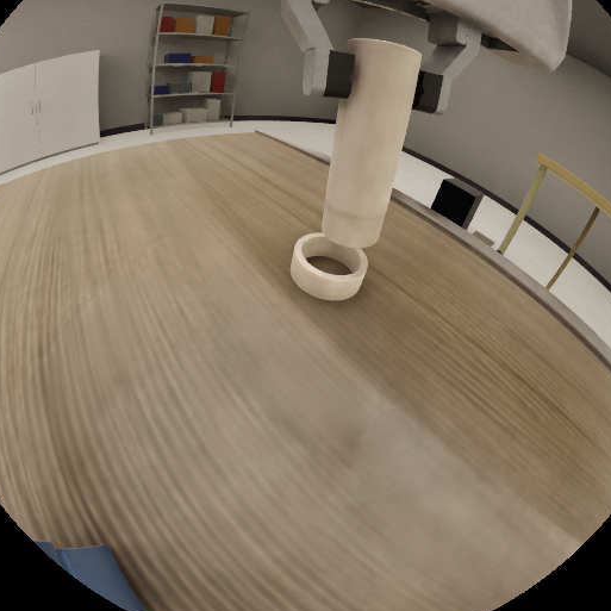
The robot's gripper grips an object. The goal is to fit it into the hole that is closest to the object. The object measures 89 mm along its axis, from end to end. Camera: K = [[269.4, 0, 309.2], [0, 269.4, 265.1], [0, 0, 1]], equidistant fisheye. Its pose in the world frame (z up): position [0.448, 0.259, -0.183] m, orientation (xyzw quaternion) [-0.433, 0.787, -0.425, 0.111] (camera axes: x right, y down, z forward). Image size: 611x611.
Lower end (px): (350, 231)
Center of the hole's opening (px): (332, 254)
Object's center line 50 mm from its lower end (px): (369, 133)
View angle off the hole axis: 56°
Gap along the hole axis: 15.1 mm
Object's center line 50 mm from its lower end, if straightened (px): (380, 135)
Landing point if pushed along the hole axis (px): (342, 255)
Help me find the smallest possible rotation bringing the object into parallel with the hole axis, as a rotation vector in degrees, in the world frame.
[5, -2, 0]
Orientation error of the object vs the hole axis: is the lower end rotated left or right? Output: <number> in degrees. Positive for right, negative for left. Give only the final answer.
5
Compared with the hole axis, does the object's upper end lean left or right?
Left
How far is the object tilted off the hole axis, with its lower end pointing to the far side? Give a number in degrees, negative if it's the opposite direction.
3
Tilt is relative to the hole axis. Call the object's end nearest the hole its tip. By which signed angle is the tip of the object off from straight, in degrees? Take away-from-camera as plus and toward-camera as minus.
+3°
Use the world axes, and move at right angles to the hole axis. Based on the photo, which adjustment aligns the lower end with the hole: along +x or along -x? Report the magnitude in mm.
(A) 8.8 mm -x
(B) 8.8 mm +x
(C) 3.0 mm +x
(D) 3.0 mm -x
C
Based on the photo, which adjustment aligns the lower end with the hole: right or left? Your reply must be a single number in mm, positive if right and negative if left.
-5.4
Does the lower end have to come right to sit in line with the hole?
No
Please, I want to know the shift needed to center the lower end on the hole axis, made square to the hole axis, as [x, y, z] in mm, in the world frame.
[3.0, 4.9, 0.0]
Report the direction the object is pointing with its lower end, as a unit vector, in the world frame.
[-0.04, -0.10, -0.99]
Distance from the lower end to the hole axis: 5.8 mm
